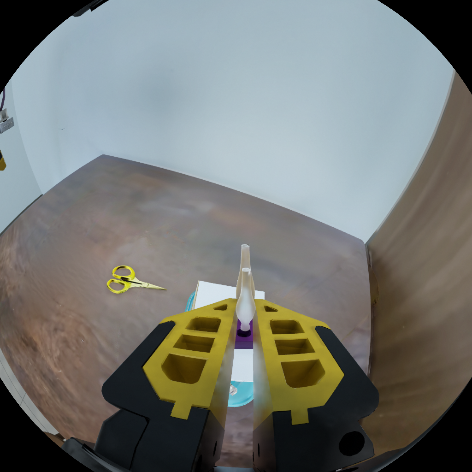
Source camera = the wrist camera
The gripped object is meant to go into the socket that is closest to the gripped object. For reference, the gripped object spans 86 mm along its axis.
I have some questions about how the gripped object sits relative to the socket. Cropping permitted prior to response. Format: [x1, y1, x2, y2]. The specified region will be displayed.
[200, 280, 300, 380]
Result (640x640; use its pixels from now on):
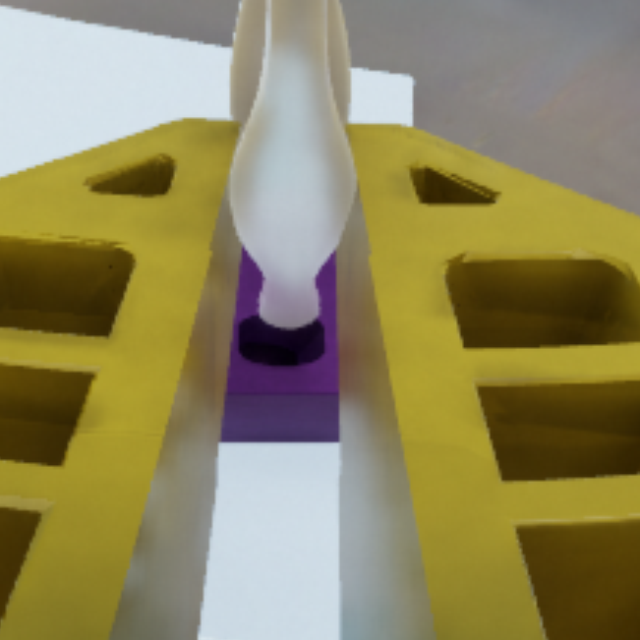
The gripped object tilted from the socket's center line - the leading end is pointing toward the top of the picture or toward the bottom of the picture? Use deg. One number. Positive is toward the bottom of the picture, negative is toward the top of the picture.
-1
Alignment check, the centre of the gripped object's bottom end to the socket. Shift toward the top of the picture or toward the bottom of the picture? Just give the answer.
down
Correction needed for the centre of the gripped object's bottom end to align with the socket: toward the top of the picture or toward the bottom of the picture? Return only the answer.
down
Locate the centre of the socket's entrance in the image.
[281, 339]
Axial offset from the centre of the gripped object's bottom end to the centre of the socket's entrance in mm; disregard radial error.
3 mm
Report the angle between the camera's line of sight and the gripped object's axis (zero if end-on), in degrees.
14
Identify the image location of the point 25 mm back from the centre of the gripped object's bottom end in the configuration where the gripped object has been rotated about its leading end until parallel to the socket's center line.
[342, 249]
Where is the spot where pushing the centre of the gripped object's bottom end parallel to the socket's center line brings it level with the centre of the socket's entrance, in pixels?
[284, 324]
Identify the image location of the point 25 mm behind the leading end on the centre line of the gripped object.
[289, 252]
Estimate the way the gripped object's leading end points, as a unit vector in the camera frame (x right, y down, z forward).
[0.04, 0.67, 0.74]
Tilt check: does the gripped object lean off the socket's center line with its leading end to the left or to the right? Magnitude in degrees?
11 deg right
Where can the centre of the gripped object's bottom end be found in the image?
[289, 318]
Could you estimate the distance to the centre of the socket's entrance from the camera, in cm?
13.6 cm
